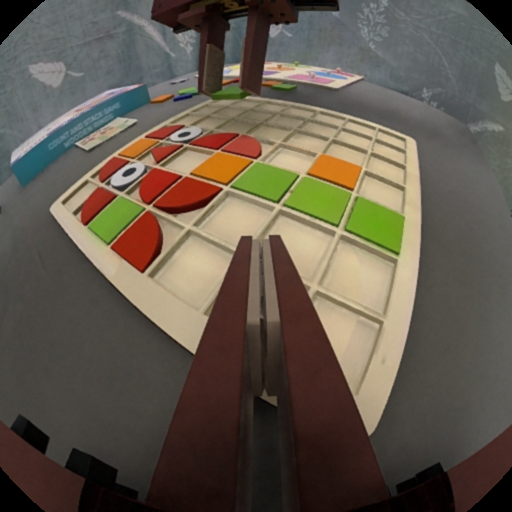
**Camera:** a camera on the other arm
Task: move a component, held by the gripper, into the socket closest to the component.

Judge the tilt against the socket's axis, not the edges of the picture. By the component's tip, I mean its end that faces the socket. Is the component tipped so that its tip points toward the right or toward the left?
Its tip points toward the right.

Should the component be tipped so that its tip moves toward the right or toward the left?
Its tip should move toward the left.

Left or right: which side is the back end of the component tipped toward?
Left
